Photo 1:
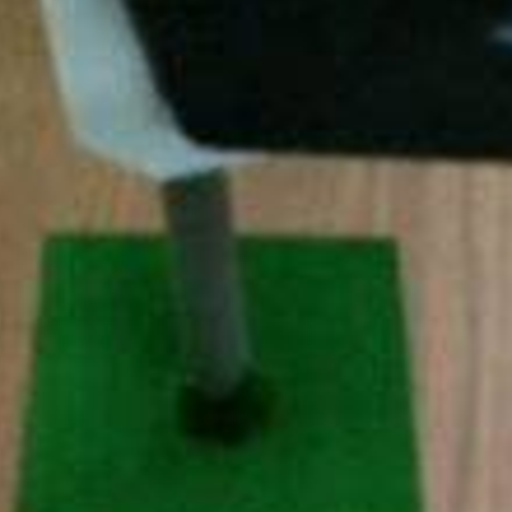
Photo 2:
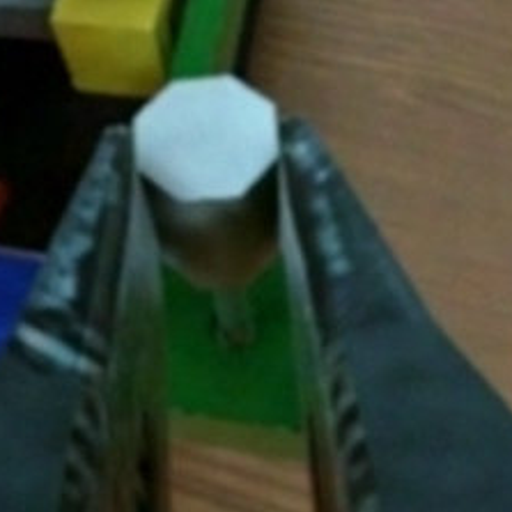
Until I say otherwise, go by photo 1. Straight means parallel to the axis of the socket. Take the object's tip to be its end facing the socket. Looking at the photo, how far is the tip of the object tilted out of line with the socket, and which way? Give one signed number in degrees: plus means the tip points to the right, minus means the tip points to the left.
3°
